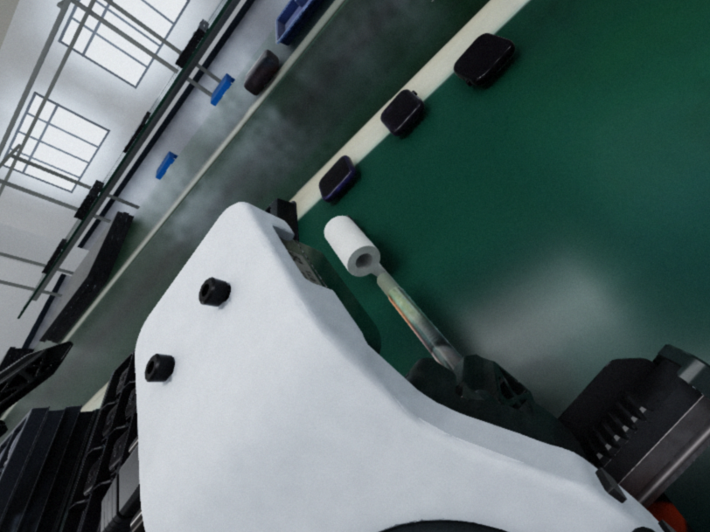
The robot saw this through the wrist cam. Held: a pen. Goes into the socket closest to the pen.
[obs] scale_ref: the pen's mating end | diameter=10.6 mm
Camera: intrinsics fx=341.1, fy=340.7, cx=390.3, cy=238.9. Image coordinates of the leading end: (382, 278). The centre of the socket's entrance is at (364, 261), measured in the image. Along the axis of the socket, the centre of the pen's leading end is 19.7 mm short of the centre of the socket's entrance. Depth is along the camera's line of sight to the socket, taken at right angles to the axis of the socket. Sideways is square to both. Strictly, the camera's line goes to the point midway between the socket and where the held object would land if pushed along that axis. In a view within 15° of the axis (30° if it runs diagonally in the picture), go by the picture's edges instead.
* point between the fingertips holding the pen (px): (471, 382)
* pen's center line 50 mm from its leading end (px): (424, 329)
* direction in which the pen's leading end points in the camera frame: [-0.47, -0.47, 0.75]
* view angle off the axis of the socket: 41 deg
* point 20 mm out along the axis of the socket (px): (376, 277)
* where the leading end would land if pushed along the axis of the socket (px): (369, 262)
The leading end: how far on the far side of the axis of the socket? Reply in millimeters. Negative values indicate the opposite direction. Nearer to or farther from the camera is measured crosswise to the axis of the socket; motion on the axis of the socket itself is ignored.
4.0
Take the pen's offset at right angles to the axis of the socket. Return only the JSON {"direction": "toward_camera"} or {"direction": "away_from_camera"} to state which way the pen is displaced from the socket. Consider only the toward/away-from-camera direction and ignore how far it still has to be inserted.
{"direction": "away_from_camera"}
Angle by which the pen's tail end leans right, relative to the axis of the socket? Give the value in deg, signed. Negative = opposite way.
0
